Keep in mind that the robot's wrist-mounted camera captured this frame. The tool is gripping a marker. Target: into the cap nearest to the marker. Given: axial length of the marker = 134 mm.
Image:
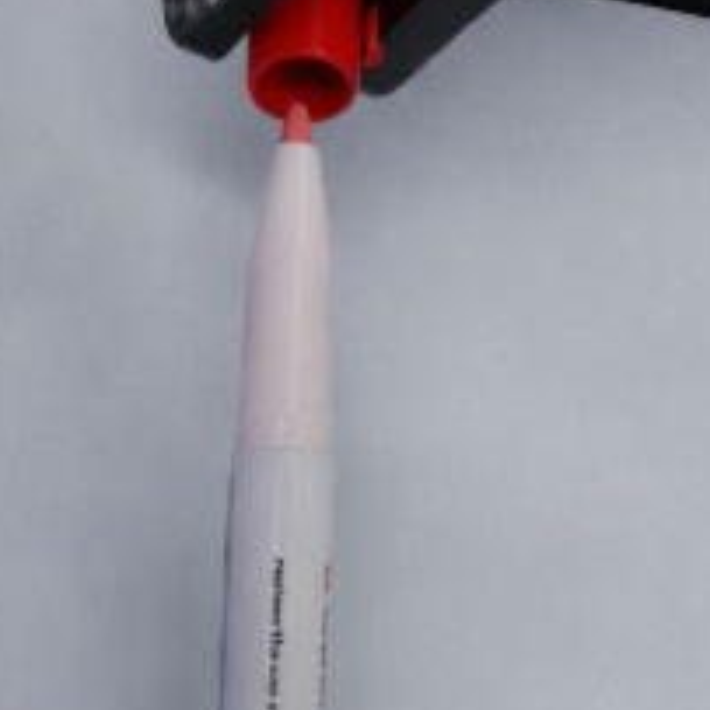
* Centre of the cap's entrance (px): (302, 89)
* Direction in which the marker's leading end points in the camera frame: [0.05, -1.00, -0.03]
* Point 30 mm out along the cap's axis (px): (294, 384)
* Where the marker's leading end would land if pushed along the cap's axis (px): (299, 89)
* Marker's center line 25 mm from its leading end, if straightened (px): (291, 349)
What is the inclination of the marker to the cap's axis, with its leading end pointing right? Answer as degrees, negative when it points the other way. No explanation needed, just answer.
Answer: 1
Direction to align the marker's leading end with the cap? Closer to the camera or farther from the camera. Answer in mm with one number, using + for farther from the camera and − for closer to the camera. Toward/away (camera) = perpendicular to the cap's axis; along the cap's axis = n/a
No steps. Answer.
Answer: -0.1
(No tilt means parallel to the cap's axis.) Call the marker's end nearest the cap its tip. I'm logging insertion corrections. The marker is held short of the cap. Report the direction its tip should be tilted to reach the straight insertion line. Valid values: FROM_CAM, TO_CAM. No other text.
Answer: FROM_CAM
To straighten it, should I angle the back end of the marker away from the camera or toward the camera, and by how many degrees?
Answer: Toward the camera, 15 degrees
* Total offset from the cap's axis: 0.3 mm
